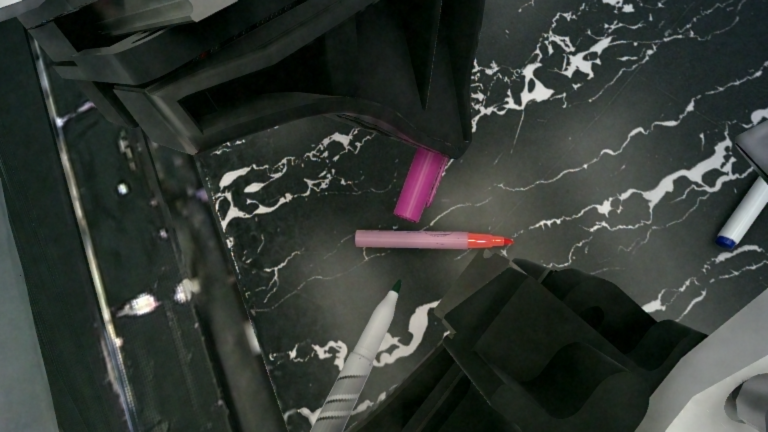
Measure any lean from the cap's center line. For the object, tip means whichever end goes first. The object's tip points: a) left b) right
b
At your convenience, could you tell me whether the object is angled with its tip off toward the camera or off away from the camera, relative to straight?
Away
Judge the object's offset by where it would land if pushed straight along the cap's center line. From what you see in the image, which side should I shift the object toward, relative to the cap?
The left
